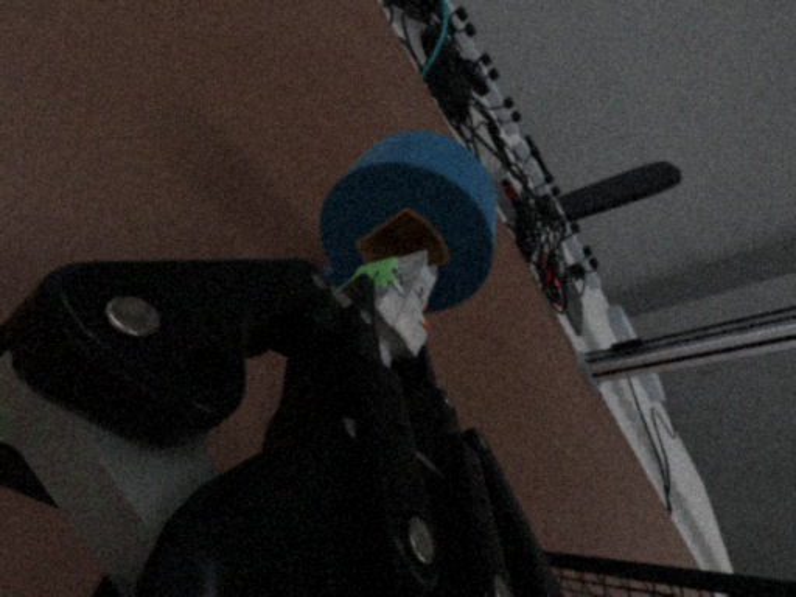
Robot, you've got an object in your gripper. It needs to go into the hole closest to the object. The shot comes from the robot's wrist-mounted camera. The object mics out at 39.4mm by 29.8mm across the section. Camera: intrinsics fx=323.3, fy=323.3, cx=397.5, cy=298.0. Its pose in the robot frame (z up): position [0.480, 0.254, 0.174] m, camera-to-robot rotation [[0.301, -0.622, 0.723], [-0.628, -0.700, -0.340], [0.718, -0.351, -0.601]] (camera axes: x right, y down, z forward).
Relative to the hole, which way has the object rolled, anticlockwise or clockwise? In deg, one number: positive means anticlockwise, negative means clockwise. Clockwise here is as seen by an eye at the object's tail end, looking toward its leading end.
-9

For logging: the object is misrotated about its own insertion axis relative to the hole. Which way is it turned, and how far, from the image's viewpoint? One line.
clockwise 9 degrees

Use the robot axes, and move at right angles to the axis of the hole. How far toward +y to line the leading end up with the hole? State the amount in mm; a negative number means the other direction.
+4

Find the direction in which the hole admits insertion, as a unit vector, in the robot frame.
[1.00, 0.08, 0.00]

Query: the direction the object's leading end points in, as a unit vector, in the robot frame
[0.99, 0.05, 0.14]

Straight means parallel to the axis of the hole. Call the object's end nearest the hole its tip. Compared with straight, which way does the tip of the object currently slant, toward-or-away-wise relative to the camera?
Toward the camera

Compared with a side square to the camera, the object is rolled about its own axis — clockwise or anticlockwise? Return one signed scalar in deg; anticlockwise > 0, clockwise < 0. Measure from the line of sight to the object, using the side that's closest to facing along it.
-36

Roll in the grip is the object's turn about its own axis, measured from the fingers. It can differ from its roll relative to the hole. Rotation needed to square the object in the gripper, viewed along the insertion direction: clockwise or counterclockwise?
Counterclockwise

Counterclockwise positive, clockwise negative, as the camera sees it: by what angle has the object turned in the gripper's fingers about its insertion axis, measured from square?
-7°

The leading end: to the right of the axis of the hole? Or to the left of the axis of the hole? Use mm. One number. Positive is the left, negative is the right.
-4

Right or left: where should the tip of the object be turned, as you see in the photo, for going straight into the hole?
left

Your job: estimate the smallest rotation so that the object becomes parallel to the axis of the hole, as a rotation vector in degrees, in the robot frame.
[-1, 8, 1]

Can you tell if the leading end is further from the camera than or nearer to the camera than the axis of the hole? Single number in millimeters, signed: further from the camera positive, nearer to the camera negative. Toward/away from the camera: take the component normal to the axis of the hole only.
0

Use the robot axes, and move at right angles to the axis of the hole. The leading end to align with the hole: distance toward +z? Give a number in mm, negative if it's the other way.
-2

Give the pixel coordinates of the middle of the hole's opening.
(401, 251)

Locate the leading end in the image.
(404, 264)

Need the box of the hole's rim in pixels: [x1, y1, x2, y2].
[358, 212, 446, 284]

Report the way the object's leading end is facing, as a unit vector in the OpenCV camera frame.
[0.36, -0.70, 0.61]

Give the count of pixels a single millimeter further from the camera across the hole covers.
1.5

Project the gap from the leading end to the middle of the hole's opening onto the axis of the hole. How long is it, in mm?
9 mm

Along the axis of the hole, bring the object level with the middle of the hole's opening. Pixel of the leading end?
(408, 255)
